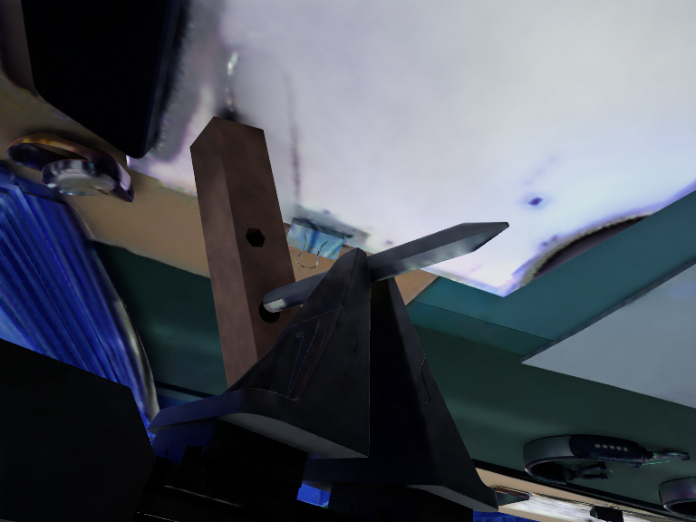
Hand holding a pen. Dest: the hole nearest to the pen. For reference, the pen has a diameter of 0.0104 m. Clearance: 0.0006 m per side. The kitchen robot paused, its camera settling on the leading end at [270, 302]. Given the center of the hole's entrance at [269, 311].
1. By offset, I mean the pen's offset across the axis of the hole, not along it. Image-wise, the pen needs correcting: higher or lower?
Lower
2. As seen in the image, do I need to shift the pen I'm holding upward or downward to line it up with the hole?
downward
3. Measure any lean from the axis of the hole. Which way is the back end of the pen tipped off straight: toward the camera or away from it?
The back end is tipped toward the camera.
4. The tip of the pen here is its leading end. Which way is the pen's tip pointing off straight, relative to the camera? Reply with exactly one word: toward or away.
away
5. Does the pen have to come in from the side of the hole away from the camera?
Yes
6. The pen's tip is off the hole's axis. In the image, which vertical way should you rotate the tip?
Down
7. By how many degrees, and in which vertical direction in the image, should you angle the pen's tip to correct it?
6° down
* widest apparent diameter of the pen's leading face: 20 px
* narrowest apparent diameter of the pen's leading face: 18 px
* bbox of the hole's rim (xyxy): [258, 299, 280, 323]
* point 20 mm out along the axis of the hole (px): [294, 298]
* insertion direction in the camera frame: [-0.65, 0.36, 0.67]
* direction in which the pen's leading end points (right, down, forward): [-0.63, 0.24, 0.74]
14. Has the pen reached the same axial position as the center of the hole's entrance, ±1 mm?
yes
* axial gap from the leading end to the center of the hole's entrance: 0.0007 m
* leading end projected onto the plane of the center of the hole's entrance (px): [270, 302]
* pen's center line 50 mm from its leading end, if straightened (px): [340, 264]
